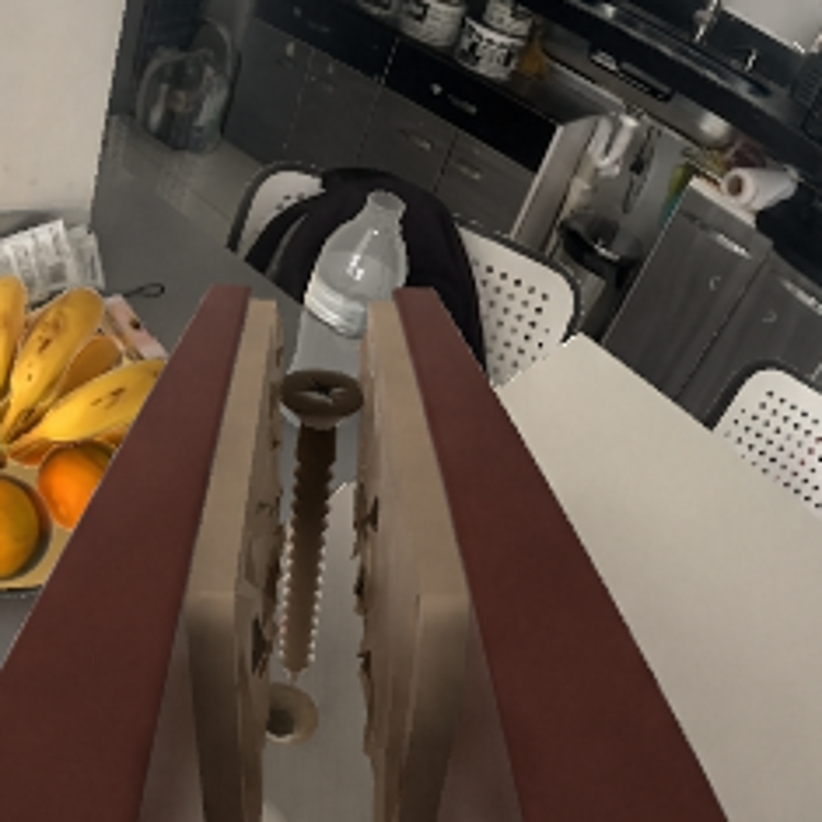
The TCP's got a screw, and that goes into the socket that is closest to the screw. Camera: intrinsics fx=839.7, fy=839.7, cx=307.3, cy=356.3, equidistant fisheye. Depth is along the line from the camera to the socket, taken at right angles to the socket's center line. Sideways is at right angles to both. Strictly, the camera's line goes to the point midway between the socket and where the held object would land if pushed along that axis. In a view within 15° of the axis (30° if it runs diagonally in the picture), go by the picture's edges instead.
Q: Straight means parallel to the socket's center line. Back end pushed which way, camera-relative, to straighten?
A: Toward the camera.
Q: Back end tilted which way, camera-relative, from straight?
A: Away from the camera.
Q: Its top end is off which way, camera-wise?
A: Away from the camera.
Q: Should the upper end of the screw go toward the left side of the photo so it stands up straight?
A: No
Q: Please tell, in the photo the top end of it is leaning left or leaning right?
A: left
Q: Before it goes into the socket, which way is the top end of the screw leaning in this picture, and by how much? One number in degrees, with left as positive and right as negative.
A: 14°
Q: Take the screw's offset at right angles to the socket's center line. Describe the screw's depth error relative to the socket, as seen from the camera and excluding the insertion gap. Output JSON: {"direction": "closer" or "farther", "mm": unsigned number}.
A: {"direction": "farther", "mm": 2.3}
